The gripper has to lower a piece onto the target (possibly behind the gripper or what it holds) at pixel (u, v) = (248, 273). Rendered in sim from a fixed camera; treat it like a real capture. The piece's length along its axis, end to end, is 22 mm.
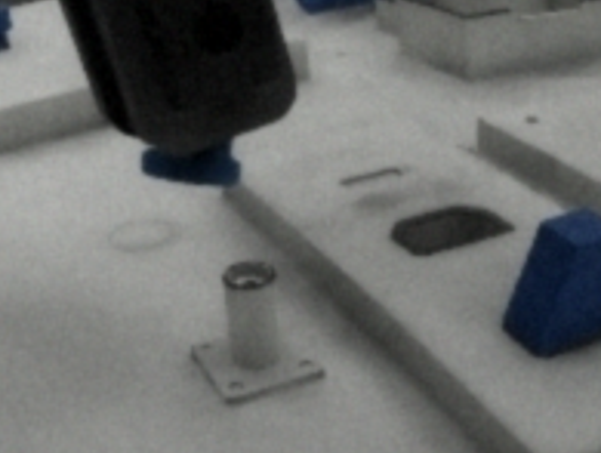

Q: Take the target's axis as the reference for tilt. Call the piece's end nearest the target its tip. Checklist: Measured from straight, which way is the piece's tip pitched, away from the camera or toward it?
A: The tip is pitched 16° toward the camera.
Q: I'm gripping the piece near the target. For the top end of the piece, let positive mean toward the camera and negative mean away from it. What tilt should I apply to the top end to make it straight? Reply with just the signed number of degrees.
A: 16
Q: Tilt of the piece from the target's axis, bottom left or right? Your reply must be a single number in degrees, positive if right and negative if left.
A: -14
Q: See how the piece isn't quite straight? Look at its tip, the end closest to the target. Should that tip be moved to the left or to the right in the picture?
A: Right
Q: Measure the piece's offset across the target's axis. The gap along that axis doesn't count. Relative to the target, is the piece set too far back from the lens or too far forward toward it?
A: Too far forward toward the lens, 2.4 mm.
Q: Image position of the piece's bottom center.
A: (189, 178)
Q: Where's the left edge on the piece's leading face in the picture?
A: (139, 172)
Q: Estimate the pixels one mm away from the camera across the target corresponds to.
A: 3.1
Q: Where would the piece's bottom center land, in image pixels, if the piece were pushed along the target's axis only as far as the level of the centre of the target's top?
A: (204, 285)
